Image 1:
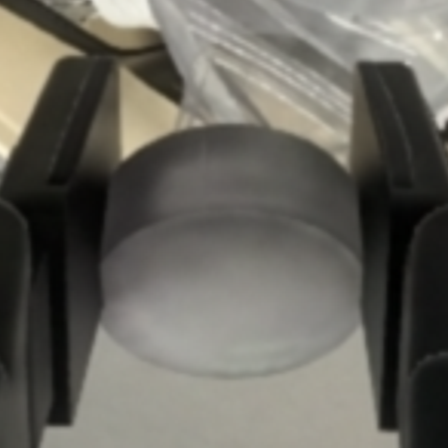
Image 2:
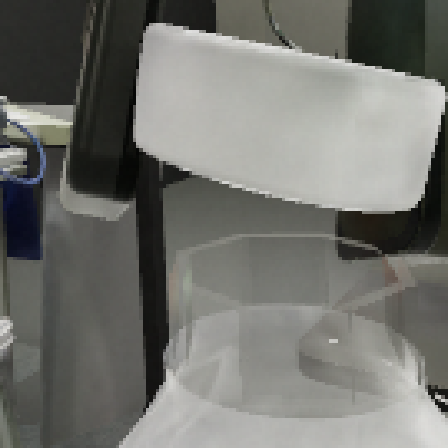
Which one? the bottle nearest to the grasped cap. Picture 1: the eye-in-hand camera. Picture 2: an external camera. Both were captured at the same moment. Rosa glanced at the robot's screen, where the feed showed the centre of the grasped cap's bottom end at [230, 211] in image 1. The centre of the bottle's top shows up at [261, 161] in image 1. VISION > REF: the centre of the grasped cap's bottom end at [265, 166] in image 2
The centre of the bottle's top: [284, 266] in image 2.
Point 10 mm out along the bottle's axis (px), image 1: [240, 225]
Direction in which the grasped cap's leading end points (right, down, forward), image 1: [-0.01, -0.62, 0.79]
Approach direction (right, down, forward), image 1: [0.24, -0.58, 0.78]
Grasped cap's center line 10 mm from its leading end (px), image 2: [286, 70]
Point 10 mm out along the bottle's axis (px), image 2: [280, 167]
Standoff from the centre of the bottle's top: 9.8 mm
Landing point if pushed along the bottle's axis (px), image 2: [269, 261]
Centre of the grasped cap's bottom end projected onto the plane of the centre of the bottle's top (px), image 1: [252, 149]

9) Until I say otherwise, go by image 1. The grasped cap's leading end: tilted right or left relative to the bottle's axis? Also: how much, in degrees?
15 degrees left

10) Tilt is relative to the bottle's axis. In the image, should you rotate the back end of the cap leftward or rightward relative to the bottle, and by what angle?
Leftward, 15°

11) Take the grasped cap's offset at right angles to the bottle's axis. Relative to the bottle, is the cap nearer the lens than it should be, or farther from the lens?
Nearer

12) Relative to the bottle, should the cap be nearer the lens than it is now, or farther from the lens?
Farther

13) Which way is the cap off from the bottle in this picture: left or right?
left

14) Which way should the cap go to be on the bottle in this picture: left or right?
right
